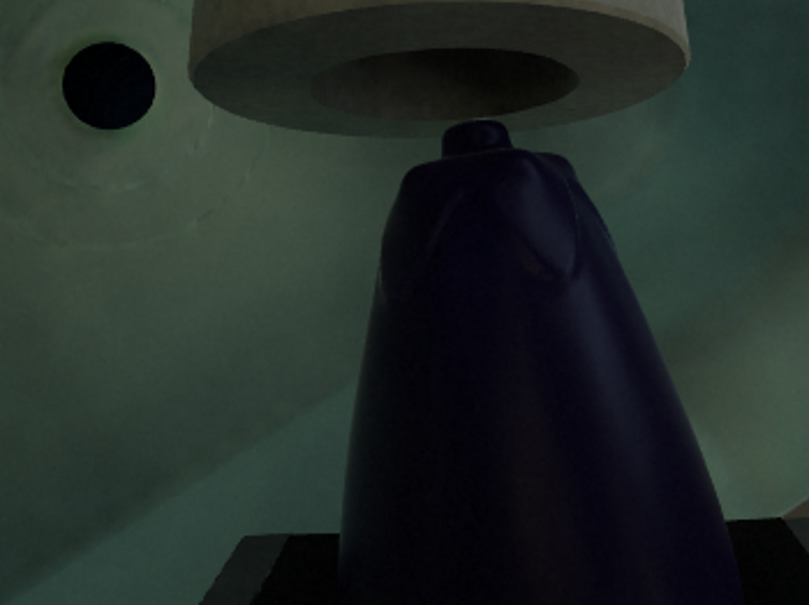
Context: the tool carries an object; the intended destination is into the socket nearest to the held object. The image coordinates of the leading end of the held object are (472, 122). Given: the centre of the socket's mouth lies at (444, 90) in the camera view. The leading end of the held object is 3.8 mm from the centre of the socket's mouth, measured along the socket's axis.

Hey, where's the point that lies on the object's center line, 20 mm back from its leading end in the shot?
(500, 317)
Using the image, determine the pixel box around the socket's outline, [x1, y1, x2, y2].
[308, 47, 579, 120]
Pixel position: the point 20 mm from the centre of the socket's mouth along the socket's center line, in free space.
(451, 281)
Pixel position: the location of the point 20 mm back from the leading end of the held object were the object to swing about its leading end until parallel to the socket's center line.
(482, 320)
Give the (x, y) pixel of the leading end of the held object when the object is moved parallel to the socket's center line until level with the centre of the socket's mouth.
(471, 88)
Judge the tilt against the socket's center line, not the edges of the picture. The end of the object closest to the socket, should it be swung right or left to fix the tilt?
It should be swung right.
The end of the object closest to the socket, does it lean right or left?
It leans left.
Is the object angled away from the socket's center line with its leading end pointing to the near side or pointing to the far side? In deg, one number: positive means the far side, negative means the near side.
-2
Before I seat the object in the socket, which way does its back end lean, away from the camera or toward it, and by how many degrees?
Away from the camera, by 2 degrees.
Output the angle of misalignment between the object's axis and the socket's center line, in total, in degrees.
6 deg
